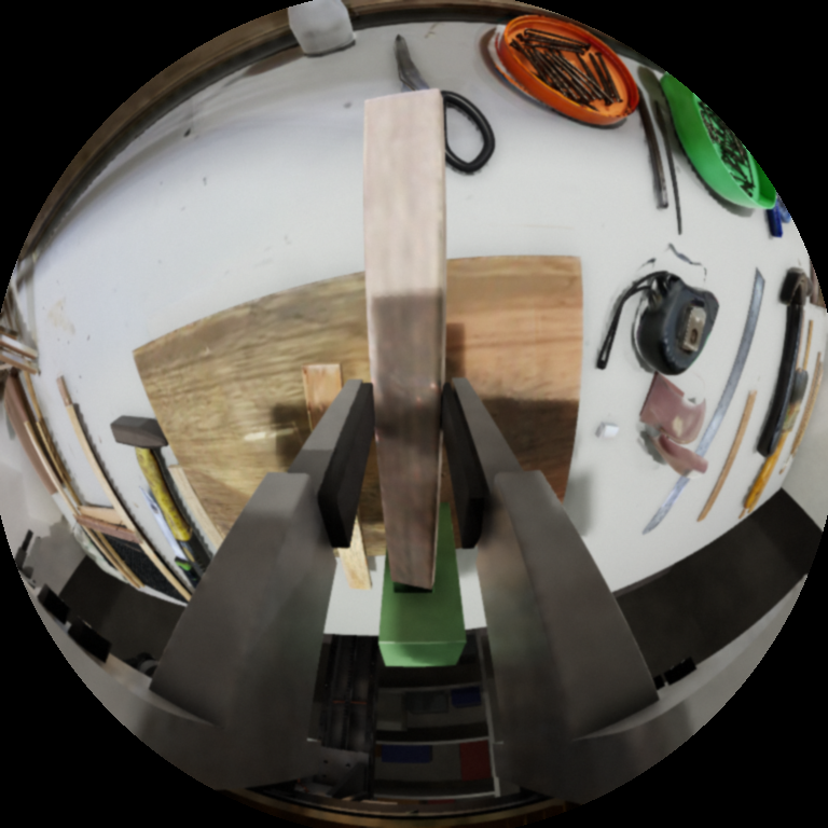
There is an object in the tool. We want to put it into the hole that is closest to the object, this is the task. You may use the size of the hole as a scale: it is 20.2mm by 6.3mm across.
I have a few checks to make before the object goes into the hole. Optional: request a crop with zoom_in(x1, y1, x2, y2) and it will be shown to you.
zoom_in(360, 490, 500, 630)
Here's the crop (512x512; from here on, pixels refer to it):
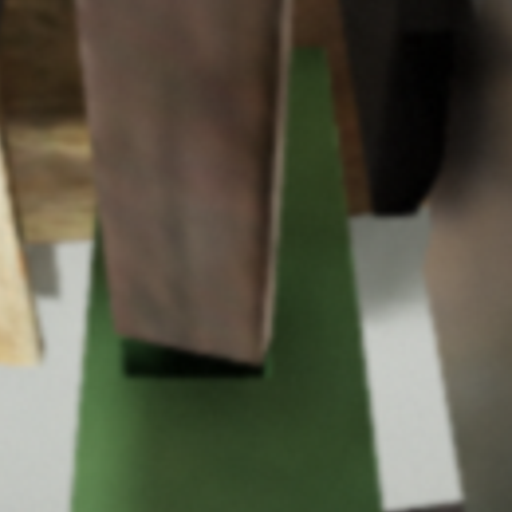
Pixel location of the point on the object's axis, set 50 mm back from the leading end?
(184, 68)
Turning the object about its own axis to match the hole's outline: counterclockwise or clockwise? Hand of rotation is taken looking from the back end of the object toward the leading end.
counterclockwise
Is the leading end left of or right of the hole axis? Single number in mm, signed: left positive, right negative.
0.3
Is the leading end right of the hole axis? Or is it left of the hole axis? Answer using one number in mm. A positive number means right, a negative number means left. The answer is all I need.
-0.3
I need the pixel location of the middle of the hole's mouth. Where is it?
(194, 358)
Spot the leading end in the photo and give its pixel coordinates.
(192, 334)
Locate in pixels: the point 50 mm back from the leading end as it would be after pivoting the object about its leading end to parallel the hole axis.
(191, 65)
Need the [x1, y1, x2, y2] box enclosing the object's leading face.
[113, 301, 271, 367]
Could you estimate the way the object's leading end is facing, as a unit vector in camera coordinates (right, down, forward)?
[0.01, 0.90, 0.45]
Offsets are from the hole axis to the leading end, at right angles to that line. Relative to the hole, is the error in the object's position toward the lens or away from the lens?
Toward the lens
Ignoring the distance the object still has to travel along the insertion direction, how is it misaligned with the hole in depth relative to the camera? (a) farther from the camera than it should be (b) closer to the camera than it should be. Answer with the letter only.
b
